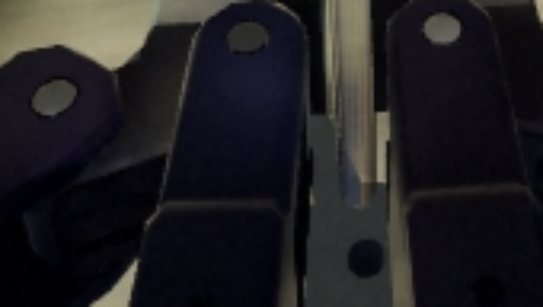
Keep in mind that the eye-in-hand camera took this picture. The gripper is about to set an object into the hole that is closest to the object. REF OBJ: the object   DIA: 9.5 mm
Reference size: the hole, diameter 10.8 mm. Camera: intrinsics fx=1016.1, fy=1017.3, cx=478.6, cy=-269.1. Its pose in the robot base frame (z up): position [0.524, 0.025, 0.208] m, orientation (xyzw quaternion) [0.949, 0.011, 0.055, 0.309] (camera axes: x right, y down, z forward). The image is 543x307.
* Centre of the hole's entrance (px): (366, 258)
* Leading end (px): (358, 190)
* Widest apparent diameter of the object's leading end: 38 px
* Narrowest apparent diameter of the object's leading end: 35 px
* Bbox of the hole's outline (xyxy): [347, 239, 385, 277]
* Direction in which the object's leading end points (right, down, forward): [-0.08, 0.64, 0.76]
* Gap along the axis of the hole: 28 mm
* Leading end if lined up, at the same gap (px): (365, 203)

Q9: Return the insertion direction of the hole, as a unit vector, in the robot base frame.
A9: [0.00, -1.00, 0.00]

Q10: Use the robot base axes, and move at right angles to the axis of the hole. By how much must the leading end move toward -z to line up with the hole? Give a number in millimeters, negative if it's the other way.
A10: -4

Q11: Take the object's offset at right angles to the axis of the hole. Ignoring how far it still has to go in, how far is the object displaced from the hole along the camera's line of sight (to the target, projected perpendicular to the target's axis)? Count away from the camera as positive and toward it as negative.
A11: +4 mm

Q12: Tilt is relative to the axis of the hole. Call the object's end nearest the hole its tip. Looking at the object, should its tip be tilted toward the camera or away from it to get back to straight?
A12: toward

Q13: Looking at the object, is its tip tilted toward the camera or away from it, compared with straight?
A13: away

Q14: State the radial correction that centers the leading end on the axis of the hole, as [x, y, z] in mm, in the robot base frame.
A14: [1.8, 0.0, 3.7]

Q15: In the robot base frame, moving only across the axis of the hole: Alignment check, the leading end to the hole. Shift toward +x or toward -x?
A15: +x

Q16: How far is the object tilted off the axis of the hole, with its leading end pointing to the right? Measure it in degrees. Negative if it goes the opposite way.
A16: 0.0

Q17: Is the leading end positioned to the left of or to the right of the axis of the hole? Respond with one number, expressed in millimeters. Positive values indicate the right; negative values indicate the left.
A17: -2
